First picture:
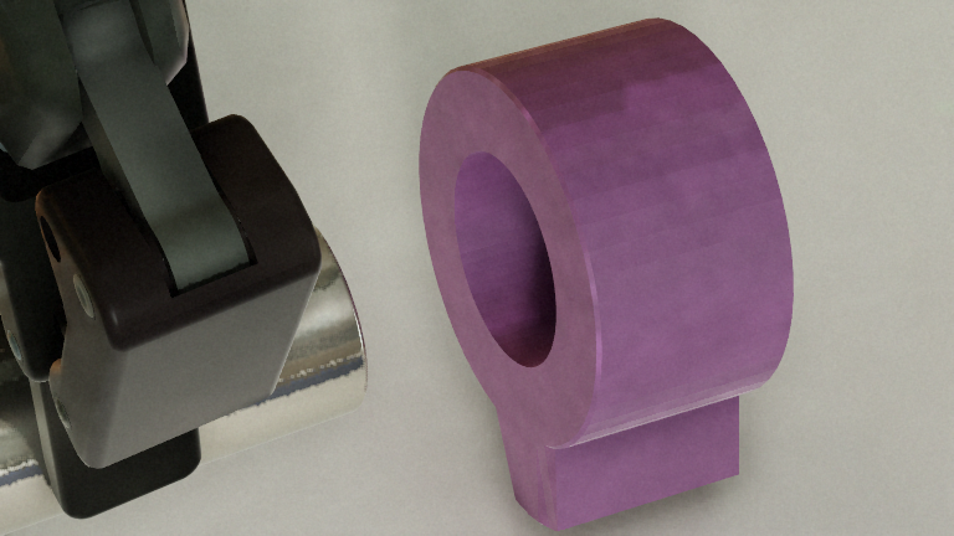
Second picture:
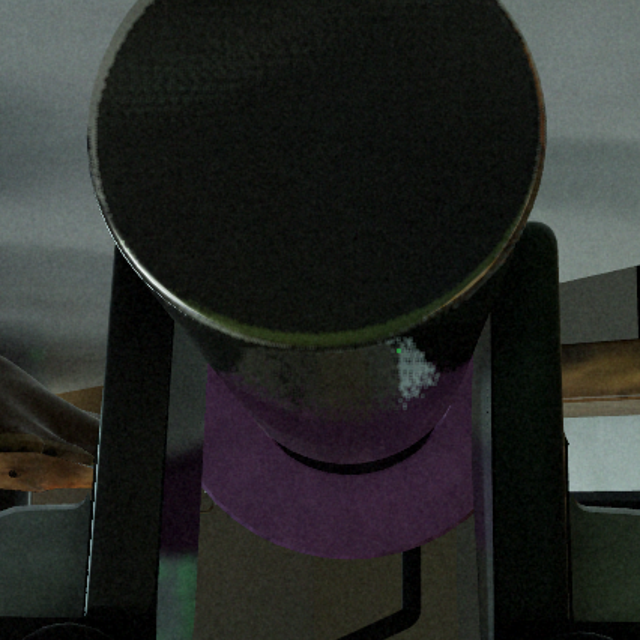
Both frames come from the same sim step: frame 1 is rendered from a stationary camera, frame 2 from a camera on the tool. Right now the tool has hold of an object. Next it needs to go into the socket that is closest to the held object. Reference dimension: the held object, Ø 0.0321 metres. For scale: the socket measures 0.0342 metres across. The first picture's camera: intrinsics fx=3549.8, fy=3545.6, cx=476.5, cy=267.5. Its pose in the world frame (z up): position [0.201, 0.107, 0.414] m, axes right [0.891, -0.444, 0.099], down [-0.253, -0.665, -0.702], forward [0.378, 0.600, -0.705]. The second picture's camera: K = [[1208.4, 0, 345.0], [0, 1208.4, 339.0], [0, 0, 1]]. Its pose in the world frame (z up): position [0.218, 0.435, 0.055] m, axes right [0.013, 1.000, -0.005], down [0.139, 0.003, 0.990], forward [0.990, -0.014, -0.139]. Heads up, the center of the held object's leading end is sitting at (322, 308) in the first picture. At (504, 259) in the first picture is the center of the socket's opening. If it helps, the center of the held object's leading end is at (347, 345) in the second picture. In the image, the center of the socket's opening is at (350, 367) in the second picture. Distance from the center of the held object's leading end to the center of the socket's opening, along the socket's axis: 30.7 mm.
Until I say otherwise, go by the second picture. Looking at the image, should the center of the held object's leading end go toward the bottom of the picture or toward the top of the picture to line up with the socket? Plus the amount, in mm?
up, 1 mm
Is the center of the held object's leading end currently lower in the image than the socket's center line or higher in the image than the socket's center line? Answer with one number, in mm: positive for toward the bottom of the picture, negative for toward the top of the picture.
1
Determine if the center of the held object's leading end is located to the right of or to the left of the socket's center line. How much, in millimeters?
0 mm
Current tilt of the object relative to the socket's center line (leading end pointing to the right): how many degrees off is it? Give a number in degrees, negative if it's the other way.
1
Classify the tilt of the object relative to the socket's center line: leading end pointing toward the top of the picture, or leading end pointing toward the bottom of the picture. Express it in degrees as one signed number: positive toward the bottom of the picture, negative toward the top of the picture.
3
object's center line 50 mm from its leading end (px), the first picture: (10, 414)
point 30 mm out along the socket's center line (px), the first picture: (325, 309)
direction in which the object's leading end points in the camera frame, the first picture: [0.89, -0.30, 0.35]
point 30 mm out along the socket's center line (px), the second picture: (349, 341)
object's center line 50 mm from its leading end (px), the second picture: (332, 245)
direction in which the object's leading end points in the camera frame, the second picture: [0.03, 0.19, 0.98]
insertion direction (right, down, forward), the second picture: [0.01, 0.14, 0.99]
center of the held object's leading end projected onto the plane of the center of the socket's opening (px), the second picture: (348, 371)
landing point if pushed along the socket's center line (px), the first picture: (505, 257)
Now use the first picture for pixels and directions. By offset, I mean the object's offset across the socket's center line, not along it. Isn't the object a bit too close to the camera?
Yes
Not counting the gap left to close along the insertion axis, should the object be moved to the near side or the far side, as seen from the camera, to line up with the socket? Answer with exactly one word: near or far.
far
